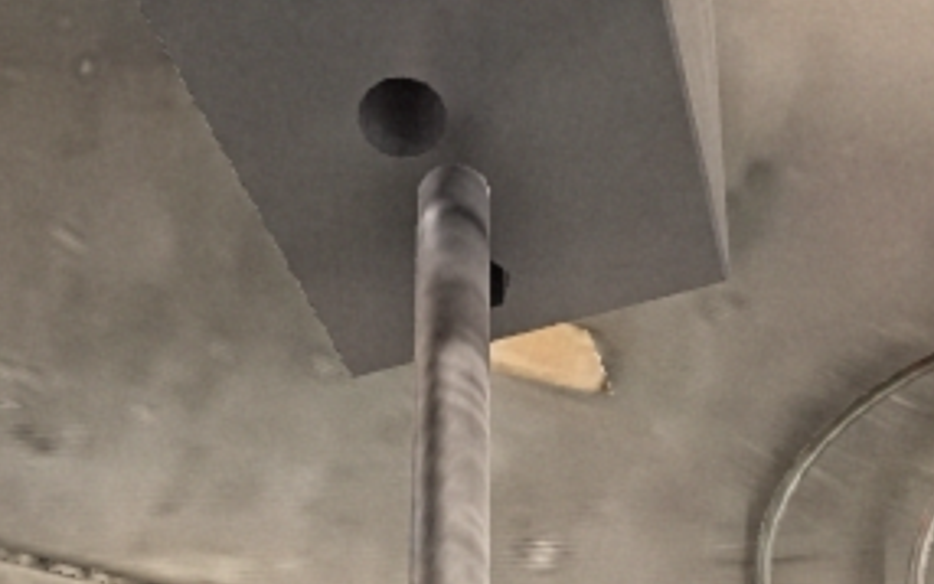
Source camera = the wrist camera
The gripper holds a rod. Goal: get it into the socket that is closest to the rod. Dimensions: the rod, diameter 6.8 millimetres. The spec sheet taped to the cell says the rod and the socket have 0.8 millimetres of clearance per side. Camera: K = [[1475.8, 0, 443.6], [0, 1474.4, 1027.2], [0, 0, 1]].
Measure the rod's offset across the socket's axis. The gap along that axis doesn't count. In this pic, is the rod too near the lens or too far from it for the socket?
Too far

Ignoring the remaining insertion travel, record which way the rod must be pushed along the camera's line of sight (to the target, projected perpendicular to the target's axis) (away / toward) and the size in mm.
Toward, 4.6 mm

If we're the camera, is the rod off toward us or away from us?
away from us

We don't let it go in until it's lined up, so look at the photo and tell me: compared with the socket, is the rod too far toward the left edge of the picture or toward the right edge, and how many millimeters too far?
Toward the right edge, 4.9 mm

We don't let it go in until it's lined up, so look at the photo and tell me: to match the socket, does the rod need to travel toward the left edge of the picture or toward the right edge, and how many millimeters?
Toward the left edge, 4.9 mm

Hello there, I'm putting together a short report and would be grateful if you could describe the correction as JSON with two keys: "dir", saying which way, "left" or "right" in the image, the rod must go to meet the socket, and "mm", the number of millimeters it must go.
{"dir": "left", "mm": 4.9}
